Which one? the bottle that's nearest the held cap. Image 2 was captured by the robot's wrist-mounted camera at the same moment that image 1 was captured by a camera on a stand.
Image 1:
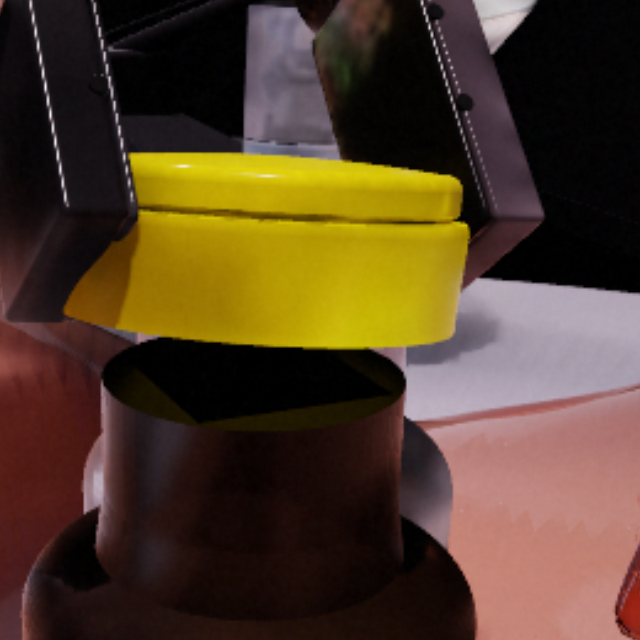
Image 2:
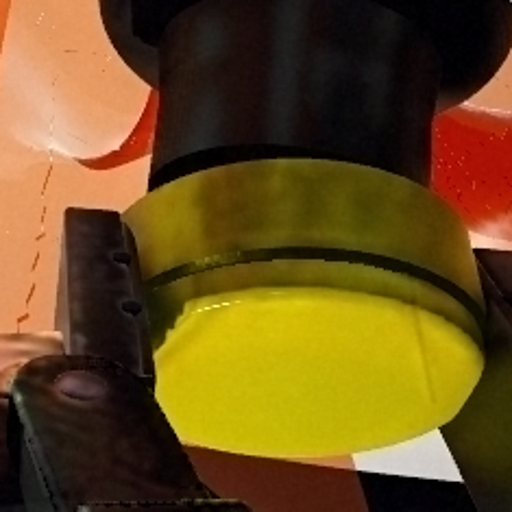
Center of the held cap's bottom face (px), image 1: x=254, y=316
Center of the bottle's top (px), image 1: x=253, y=374
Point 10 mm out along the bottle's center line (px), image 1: x=256, y=280
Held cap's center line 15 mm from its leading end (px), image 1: x=265, y=166
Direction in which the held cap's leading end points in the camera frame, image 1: [-0.05, 0.98, 0.21]
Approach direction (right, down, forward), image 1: [0.00, 0.93, 0.38]
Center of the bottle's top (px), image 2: x=285, y=210
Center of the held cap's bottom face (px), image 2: x=282, y=259
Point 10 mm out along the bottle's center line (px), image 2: x=279, y=292
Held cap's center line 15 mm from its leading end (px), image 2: x=293, y=384
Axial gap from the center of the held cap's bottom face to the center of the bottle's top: 6.1 mm
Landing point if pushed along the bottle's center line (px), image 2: x=286, y=210
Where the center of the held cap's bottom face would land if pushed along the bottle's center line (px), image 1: x=253, y=373
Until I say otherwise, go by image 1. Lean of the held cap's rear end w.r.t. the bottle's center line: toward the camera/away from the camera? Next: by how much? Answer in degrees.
Away, 10.2 deg
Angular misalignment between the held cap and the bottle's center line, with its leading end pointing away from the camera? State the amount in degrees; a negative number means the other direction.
-10.2
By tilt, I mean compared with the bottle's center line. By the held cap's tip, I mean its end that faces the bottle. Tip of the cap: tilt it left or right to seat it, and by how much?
Right by 2.5°
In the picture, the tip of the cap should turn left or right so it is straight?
right
